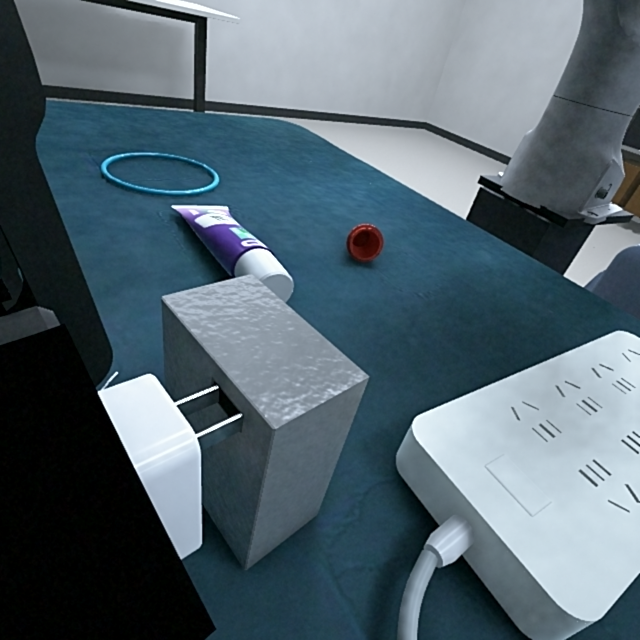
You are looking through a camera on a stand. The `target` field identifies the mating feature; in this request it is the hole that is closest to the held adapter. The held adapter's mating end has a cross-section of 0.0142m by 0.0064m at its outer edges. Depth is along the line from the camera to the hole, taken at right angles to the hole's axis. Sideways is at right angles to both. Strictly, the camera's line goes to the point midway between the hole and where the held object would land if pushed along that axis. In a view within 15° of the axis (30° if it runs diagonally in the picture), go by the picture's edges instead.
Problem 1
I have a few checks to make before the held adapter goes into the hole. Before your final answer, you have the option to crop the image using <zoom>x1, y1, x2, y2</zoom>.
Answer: <zoom>110, 300, 300, 490</zoom>
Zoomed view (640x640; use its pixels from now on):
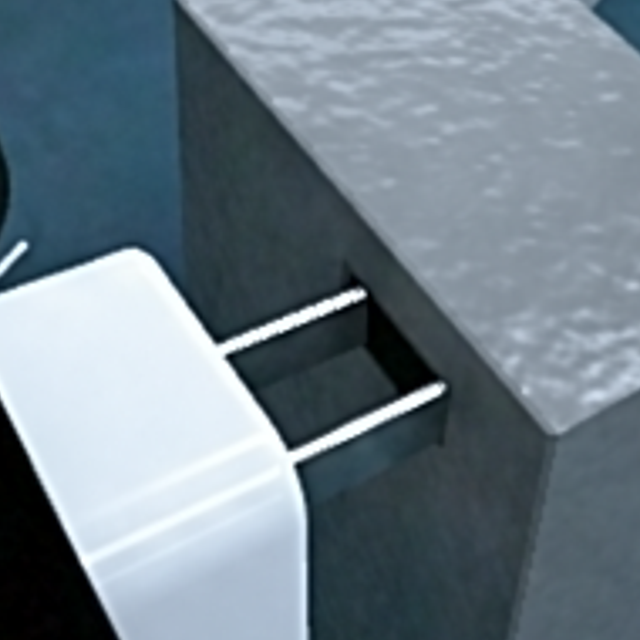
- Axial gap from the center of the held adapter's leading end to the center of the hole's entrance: 2 mm
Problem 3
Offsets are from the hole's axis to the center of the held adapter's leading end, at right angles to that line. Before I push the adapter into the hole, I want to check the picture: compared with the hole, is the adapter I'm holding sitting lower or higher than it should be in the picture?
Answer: lower
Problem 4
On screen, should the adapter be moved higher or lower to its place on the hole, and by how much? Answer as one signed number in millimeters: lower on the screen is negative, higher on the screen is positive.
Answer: +1 mm
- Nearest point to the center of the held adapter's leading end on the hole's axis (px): (375, 359)
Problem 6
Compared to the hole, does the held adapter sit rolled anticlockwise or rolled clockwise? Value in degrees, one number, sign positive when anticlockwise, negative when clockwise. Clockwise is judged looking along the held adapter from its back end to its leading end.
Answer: 4
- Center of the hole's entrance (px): (391, 351)
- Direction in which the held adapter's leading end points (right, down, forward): [0.75, -0.27, 0.61]
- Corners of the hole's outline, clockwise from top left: (350, 270), (441, 382), (434, 435), (346, 324)
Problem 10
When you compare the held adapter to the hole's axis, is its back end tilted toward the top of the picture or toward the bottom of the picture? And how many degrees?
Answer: 1 degree up
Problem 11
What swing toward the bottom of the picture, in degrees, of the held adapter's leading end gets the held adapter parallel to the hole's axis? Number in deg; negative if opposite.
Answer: -1
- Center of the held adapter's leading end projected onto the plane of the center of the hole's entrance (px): (419, 352)
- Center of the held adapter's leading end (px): (403, 360)
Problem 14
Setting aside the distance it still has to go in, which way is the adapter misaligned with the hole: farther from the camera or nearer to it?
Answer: Nearer
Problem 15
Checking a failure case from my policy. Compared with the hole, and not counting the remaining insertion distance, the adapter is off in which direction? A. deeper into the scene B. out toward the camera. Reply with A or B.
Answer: B
